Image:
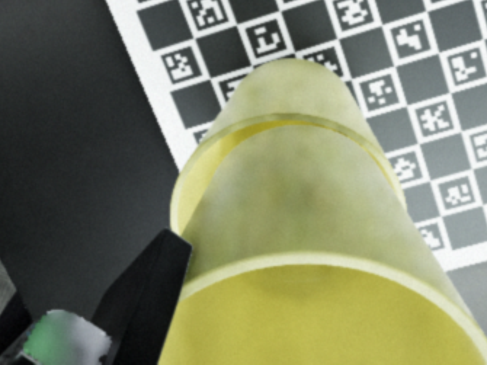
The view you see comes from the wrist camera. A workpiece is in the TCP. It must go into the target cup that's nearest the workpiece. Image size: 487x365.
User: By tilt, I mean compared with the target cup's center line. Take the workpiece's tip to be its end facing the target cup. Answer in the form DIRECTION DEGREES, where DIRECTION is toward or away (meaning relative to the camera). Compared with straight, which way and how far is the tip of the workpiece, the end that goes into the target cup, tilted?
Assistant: away 3
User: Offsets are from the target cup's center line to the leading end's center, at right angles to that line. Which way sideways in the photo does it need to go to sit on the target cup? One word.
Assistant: left
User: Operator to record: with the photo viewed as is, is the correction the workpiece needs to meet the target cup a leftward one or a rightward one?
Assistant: Leftward
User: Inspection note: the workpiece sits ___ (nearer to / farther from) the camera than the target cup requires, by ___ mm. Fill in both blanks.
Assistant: Nearer to, 8.7 mm
